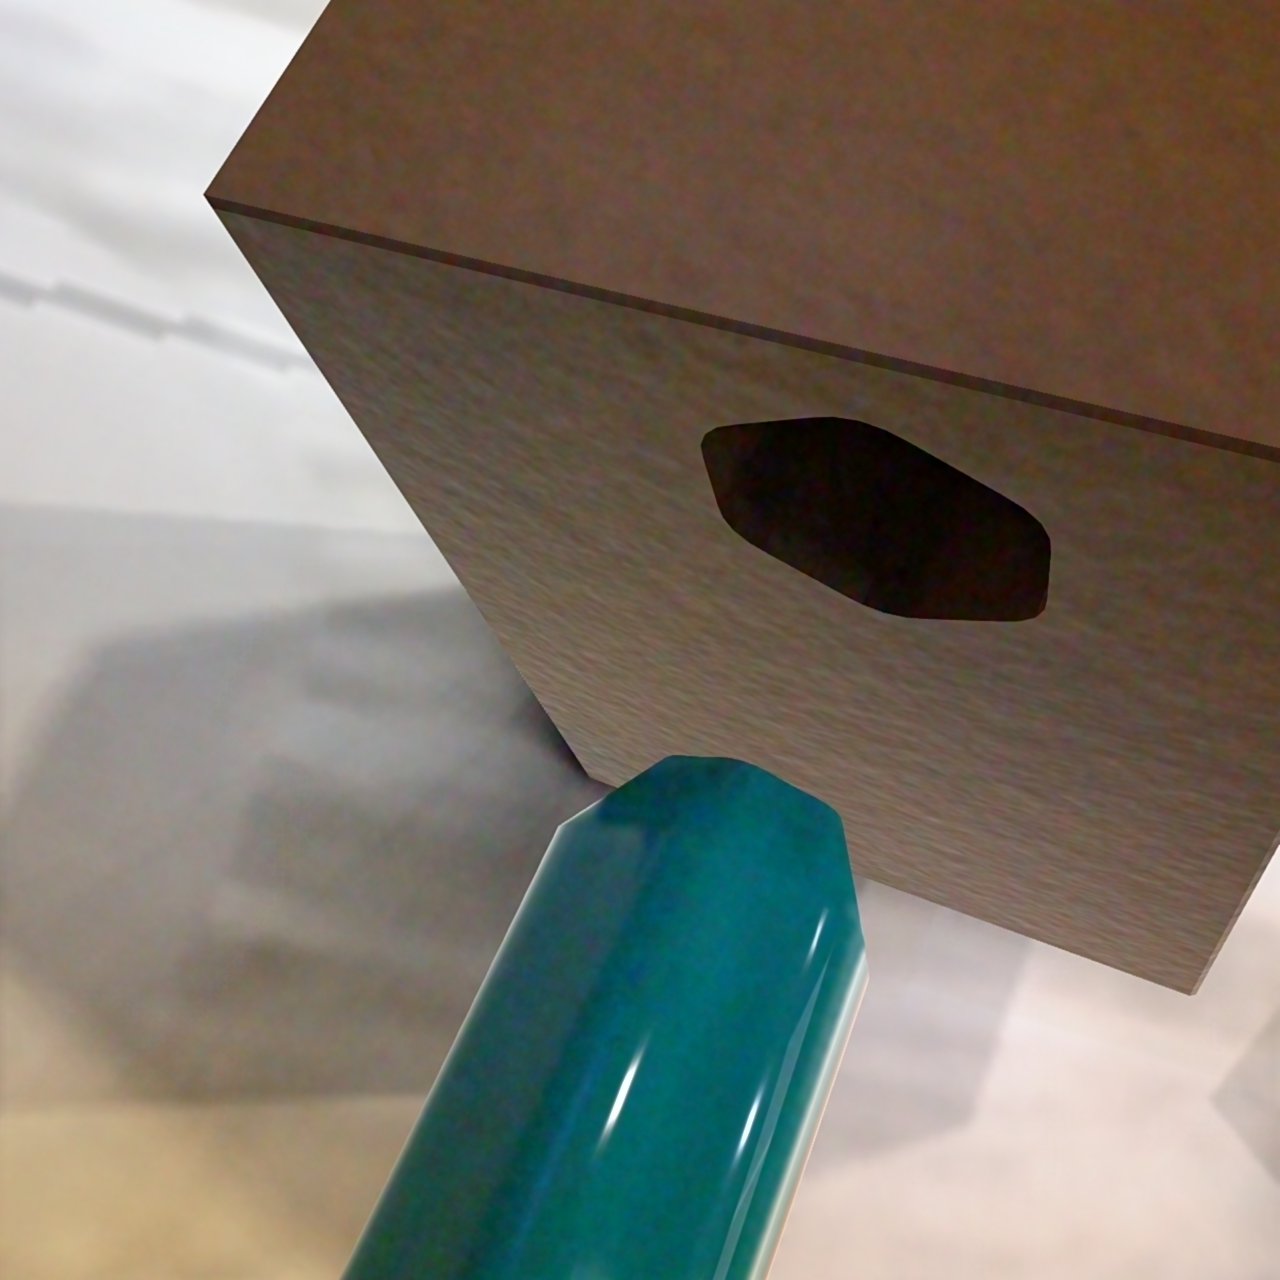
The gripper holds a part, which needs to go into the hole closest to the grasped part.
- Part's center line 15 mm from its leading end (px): (668, 1015)

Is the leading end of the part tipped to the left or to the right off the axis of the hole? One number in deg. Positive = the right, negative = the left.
-1
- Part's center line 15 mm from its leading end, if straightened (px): (663, 1017)
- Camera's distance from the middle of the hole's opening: 10.1 cm
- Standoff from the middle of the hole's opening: 19.6 mm
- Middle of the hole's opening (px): (872, 527)
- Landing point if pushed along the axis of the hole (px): (872, 526)
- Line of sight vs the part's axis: 69 degrees

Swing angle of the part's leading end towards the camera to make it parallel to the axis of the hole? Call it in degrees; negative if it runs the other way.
5
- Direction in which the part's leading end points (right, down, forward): [0.39, -0.83, 0.41]
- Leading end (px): (760, 790)
